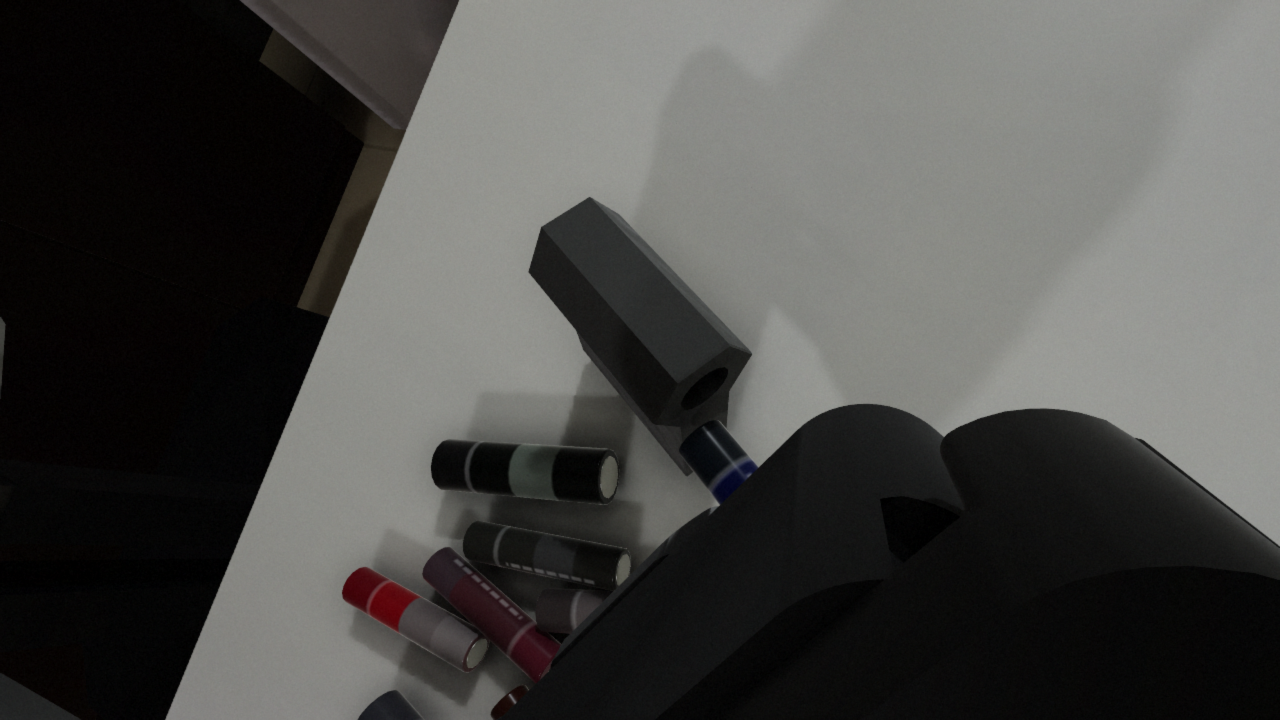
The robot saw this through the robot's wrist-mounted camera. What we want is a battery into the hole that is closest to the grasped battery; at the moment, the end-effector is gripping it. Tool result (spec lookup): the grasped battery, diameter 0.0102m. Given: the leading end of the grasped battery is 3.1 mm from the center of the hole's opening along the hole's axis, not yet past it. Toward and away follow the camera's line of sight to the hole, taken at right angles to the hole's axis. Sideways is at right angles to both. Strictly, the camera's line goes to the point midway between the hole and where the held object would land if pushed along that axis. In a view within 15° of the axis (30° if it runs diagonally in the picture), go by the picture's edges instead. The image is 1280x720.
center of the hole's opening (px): [704, 389]
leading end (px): [695, 432]
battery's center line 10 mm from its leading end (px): [727, 470]
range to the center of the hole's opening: 13.5 cm
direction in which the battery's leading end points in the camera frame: [-0.58, -0.70, 0.42]
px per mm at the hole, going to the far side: 1.8
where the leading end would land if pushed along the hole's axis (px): [685, 421]
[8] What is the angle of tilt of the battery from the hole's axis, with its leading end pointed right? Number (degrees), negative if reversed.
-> 1
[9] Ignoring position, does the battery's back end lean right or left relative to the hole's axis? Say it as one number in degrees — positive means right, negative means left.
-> -1
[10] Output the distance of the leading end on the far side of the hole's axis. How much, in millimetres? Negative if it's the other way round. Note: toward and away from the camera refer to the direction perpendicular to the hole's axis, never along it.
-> 7
